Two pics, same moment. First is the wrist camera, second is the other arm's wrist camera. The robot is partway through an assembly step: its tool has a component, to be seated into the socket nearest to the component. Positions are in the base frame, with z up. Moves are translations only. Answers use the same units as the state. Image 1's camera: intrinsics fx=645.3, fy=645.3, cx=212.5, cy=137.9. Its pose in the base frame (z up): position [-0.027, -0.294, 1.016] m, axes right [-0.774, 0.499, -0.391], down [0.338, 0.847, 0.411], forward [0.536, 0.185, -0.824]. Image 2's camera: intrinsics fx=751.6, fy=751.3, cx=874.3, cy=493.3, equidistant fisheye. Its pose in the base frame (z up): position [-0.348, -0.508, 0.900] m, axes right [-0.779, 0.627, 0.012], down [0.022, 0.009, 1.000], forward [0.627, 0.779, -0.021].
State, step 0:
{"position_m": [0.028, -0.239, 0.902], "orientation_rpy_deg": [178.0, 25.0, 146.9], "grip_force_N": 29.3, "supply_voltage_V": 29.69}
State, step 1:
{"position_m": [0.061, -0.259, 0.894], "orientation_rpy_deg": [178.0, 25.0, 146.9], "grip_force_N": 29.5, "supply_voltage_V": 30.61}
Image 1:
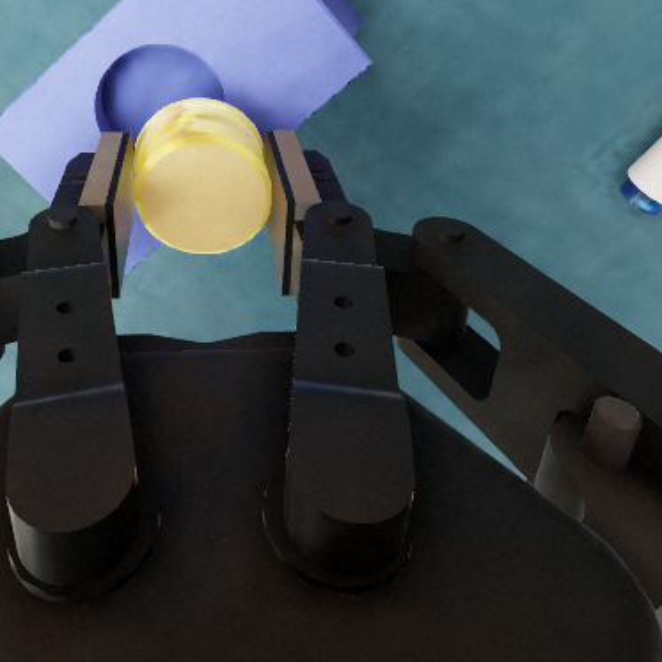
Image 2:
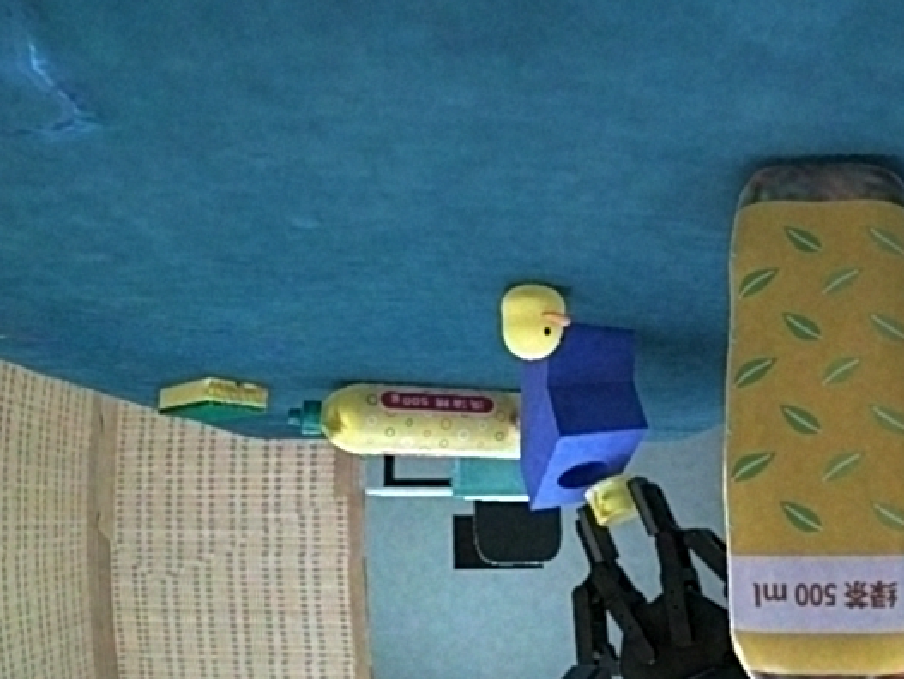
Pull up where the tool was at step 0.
[0.028, -0.239, 0.902]
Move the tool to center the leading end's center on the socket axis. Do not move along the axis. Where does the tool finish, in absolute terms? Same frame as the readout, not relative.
[0.064, -0.274, 0.896]
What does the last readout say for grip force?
29.5 N
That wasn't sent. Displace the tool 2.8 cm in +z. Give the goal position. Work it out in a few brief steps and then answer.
Now at [0.061, -0.259, 0.894]
Move by [0.000, 0.000, 0.028]
x: 0.061 + 0.000 = 0.061
y: -0.259 + 0.000 = -0.259
z: 0.894 + 0.028 = 0.922
So: [0.061, -0.259, 0.922]
